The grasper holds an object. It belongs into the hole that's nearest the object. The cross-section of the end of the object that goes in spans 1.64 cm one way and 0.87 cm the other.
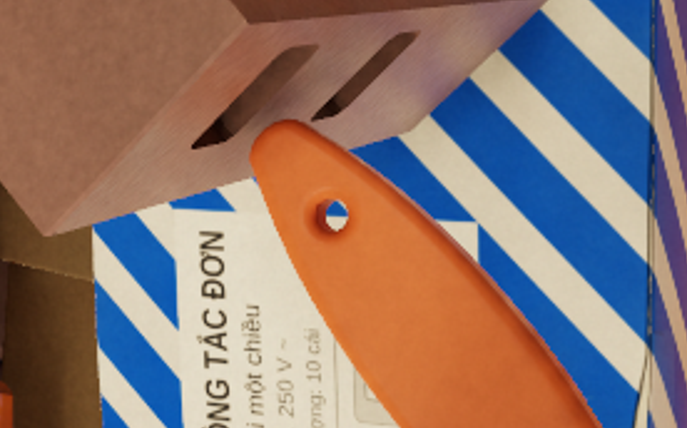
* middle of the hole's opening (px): (255, 96)
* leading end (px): (268, 130)
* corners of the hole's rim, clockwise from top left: (284, 47), (325, 42), (229, 141), (184, 151)
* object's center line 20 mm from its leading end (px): (357, 241)
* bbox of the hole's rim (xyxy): [184, 42, 325, 151]
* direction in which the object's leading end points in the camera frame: [-0.62, -0.77, 0.16]
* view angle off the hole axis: 76 deg
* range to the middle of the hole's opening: 20.4 cm
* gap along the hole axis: 2.4 mm
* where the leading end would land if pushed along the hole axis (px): (257, 117)
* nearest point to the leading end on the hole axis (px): (266, 110)
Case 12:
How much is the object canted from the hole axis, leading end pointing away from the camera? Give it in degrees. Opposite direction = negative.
0
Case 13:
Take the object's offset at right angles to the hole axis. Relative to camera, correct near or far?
Near
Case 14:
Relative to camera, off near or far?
Far
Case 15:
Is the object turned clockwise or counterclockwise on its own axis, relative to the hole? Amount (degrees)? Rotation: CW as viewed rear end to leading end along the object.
15 deg clockwise
